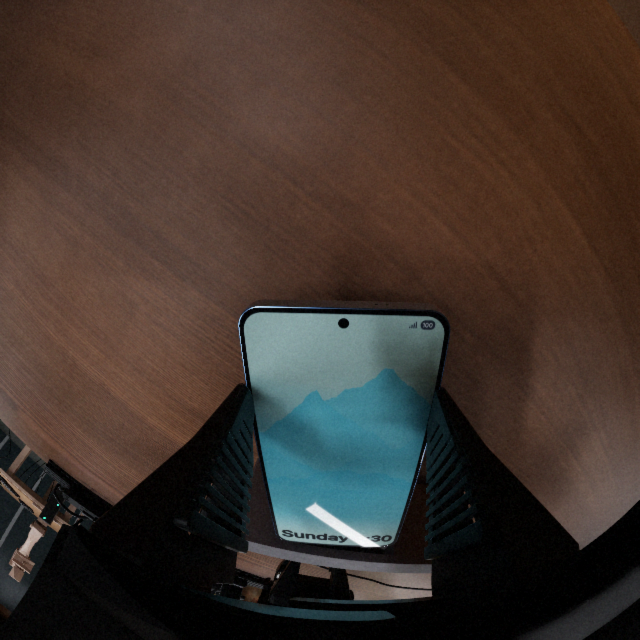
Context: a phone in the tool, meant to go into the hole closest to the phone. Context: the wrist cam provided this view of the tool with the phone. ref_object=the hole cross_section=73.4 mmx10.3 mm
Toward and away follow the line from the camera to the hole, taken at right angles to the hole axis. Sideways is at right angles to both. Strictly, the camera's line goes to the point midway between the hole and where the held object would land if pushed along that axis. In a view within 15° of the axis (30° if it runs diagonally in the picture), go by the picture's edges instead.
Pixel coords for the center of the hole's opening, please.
(337, 542)
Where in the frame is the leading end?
(335, 541)
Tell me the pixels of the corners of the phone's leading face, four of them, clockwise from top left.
(284, 531), (388, 537), (388, 547), (282, 541)
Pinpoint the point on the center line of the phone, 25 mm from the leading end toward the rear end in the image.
(337, 520)
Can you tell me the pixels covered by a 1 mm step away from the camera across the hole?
1.4
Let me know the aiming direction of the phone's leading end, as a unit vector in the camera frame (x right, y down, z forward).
[0.01, 0.93, 0.37]
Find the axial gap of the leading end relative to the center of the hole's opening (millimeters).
8
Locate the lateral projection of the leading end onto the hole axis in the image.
(339, 538)
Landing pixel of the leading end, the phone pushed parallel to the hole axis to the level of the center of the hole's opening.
(333, 544)
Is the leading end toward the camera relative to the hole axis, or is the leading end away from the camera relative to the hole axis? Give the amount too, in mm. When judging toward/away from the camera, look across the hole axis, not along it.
3 mm toward
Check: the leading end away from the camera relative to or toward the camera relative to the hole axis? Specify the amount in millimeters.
3 mm toward
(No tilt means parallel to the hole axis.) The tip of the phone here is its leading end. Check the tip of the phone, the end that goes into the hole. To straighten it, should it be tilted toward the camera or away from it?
Away from it
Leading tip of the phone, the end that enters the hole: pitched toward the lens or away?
Toward the lens
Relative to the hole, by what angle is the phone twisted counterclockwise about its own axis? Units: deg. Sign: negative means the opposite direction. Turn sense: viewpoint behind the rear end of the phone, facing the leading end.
2
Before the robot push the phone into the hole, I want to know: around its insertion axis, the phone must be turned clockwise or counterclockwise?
Clockwise
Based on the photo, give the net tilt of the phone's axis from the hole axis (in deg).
13
